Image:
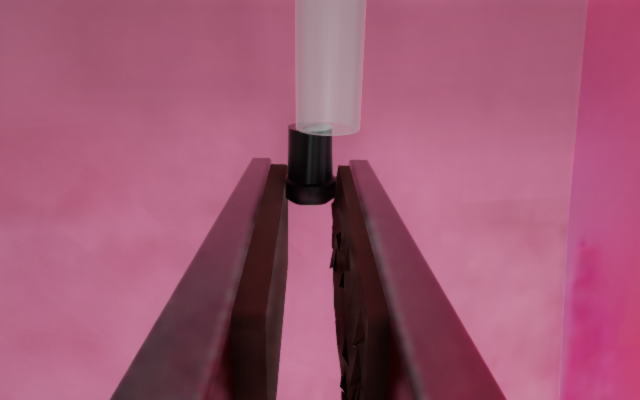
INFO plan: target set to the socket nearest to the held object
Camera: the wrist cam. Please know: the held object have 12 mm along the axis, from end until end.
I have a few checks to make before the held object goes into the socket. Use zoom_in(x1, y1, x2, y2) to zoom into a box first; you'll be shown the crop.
zoom_in(240, 90, 390, 240)
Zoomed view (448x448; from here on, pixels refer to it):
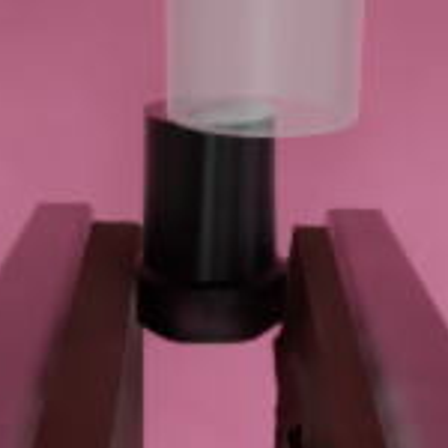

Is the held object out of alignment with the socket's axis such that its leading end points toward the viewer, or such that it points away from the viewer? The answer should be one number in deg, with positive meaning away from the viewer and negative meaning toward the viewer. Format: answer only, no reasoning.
0.2

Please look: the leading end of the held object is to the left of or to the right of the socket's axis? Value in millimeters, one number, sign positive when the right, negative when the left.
-2.7

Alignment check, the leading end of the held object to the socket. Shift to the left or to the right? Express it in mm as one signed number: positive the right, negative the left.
2.7

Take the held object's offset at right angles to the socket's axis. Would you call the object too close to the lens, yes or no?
No

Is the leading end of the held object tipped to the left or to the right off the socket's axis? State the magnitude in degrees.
0.2 degrees left

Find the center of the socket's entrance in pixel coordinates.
[262, 114]

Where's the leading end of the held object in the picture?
[209, 109]

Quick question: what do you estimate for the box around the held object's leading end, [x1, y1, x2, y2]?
[141, 95, 277, 124]

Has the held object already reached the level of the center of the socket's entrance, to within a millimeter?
Yes

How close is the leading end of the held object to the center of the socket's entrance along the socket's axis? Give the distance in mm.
0.4 mm

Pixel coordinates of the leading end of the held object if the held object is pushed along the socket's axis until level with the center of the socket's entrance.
[209, 102]
